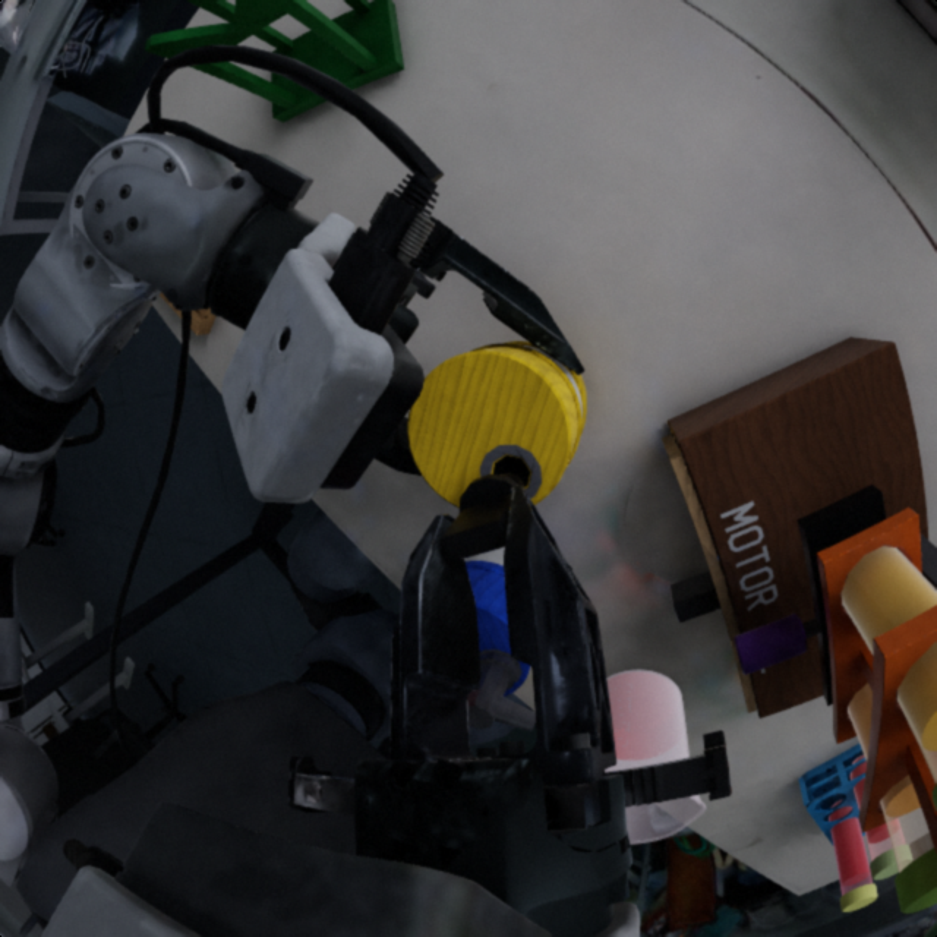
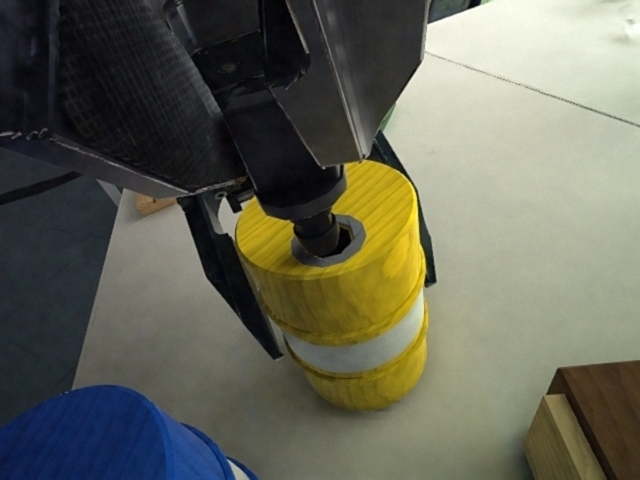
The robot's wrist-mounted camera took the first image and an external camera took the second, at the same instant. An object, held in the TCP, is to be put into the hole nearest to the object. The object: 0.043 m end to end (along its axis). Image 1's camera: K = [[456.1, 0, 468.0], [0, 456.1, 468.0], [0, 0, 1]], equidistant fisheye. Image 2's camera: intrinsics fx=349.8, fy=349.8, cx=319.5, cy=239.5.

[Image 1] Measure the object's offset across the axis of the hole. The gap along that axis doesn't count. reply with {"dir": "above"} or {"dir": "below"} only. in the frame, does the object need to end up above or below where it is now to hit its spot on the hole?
{"dir": "above"}
